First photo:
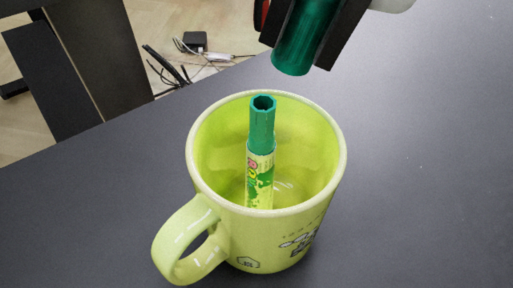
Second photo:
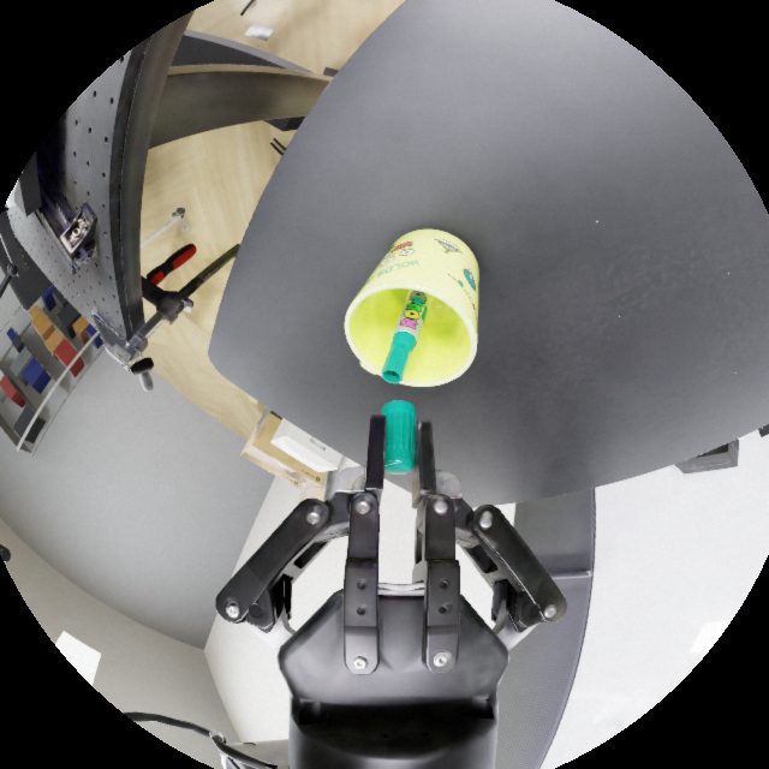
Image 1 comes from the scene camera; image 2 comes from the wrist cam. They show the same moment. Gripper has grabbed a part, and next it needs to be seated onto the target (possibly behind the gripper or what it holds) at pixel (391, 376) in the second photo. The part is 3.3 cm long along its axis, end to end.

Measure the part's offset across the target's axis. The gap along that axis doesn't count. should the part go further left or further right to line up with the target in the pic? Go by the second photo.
further left
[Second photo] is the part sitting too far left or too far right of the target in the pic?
too far right
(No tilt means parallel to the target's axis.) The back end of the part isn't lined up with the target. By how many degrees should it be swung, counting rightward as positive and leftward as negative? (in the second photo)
-13°
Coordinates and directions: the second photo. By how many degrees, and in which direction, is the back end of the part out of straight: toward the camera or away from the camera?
3°, toward the camera
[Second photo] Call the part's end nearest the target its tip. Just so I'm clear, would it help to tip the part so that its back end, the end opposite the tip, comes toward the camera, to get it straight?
No
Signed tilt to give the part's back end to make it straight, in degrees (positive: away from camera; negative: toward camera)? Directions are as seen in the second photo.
+3°
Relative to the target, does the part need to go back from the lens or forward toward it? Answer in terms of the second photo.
Back from the lens, 4.4 mm.
